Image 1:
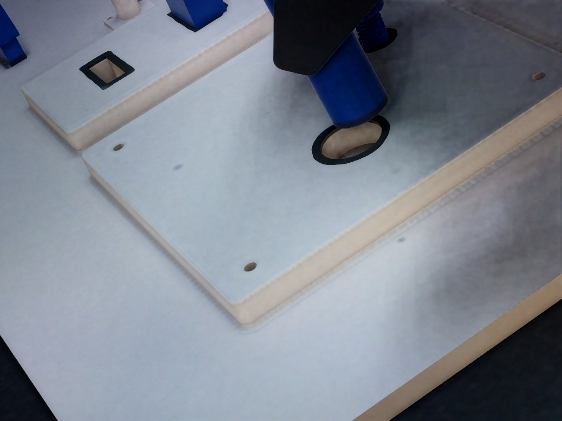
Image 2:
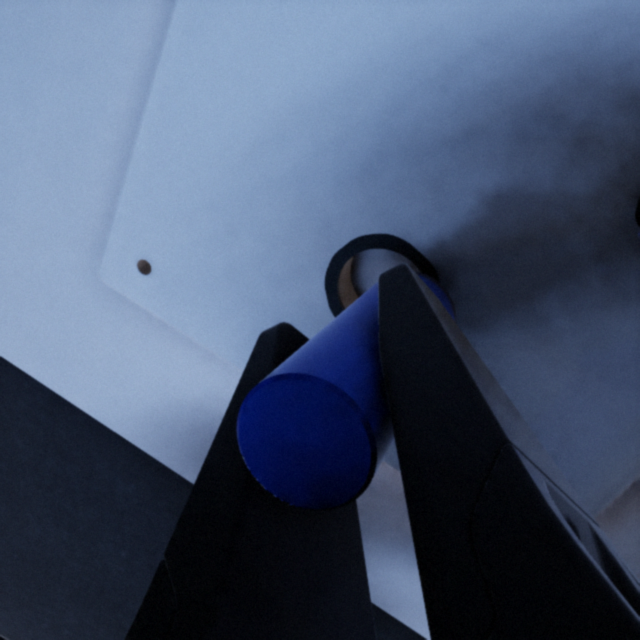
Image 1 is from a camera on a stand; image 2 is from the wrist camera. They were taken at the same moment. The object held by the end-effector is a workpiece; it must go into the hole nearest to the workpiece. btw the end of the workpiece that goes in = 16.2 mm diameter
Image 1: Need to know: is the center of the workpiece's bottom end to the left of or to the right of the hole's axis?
Right

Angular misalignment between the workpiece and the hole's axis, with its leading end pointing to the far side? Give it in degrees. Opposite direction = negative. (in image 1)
-6

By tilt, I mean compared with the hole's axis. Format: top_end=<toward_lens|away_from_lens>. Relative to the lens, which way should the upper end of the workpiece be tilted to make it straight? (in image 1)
top_end=toward_lens

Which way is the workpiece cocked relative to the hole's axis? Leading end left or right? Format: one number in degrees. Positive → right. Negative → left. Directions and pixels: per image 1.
+6

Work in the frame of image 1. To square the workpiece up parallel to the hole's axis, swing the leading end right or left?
Left
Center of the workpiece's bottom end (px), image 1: [361, 111]
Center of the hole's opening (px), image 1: [350, 139]
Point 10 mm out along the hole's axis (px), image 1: [338, 108]
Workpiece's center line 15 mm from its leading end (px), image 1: [335, 65]
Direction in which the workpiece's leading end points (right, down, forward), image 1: [0.47, 0.77, 0.44]
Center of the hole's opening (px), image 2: [381, 293]
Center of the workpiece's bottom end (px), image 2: [409, 315]
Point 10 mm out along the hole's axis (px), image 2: [365, 316]
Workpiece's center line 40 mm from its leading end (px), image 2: [332, 407]
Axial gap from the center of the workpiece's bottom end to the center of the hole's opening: 4.5 mm
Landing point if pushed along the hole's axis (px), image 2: [415, 305]
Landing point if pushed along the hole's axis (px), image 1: [367, 124]

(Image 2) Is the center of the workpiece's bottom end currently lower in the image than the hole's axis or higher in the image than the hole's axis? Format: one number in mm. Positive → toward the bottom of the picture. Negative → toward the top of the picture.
+1.3

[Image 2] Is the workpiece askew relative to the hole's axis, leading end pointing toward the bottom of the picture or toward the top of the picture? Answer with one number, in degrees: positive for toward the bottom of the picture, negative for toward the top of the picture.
+8

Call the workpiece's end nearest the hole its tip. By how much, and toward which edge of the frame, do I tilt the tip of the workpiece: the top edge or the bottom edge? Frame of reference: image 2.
8° toward the top edge
